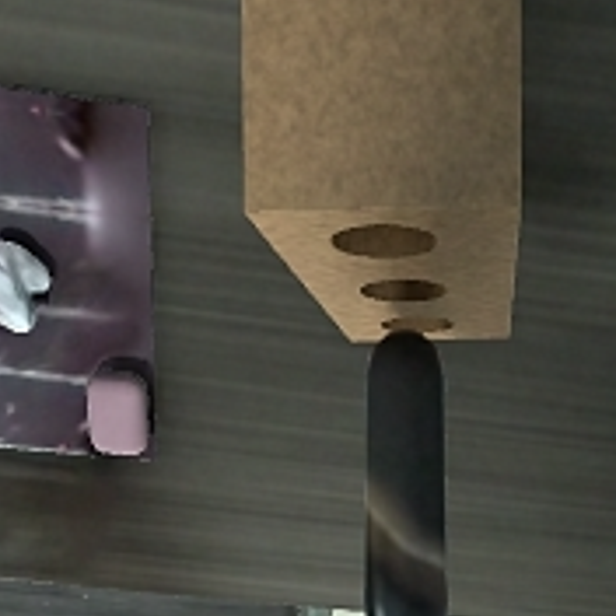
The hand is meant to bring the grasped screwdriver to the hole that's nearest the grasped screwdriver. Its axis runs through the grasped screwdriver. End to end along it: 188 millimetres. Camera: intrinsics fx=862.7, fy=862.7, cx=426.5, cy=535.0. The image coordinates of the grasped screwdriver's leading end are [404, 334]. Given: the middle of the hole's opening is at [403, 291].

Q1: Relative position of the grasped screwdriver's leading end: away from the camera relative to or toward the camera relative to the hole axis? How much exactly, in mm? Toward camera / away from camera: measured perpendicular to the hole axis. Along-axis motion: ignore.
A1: Hard to tell from this view: probably between 1 mm away and 15 mm away. A closer look or another angle would help.
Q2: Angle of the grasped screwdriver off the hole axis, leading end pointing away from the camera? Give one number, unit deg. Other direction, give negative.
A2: 15
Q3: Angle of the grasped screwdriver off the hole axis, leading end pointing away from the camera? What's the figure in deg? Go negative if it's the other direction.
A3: 15
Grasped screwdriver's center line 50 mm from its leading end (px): [406, 542]
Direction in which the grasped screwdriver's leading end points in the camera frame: [-0.01, -0.97, 0.24]
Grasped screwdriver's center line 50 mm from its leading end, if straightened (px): [406, 547]
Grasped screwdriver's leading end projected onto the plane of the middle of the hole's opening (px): [404, 298]
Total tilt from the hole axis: 15°
